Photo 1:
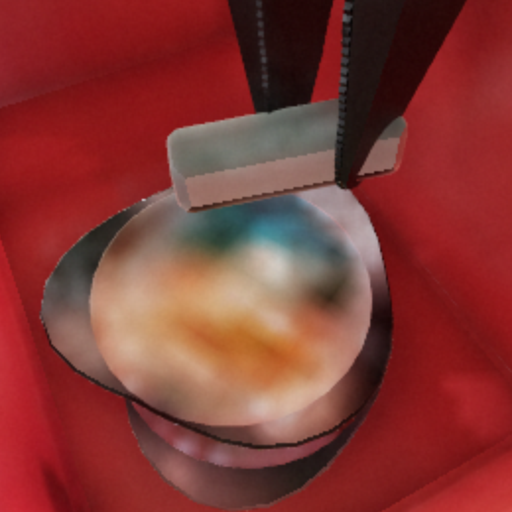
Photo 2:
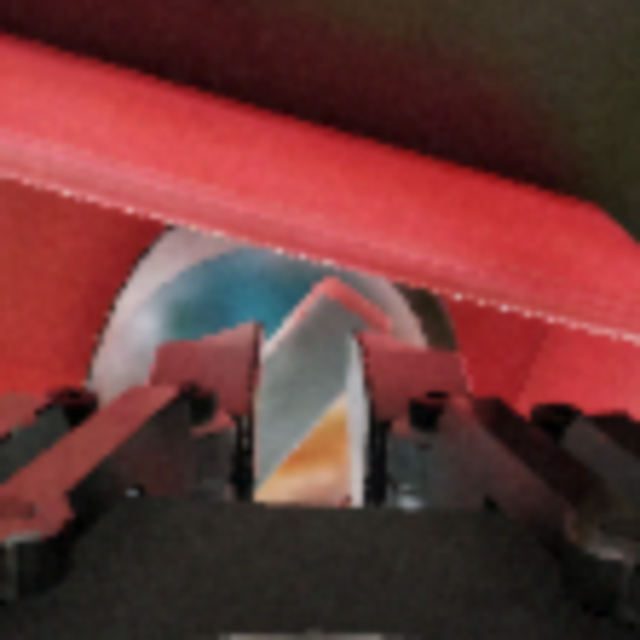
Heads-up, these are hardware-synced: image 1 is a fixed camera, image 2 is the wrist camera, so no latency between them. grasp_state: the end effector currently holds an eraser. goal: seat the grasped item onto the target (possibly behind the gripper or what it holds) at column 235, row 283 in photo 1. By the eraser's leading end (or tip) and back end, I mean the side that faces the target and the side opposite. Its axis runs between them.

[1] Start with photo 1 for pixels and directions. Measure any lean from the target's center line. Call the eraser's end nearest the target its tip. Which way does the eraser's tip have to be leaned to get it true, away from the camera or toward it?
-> Away
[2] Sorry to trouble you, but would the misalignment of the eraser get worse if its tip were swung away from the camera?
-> No
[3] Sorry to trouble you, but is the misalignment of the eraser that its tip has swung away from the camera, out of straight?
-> No
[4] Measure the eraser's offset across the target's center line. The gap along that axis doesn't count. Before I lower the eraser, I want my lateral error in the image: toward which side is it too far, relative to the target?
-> The right.
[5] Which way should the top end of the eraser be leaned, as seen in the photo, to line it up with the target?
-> Right
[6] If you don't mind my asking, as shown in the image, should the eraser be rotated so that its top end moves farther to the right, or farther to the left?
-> Its top end should move 6.3° farther to the right.
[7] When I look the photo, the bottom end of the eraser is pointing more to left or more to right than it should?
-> right
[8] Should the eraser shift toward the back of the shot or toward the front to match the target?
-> Toward the front
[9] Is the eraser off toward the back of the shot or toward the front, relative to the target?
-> Toward the back
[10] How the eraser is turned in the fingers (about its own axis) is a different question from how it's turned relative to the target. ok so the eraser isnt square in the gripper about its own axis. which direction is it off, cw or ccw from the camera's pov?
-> cw
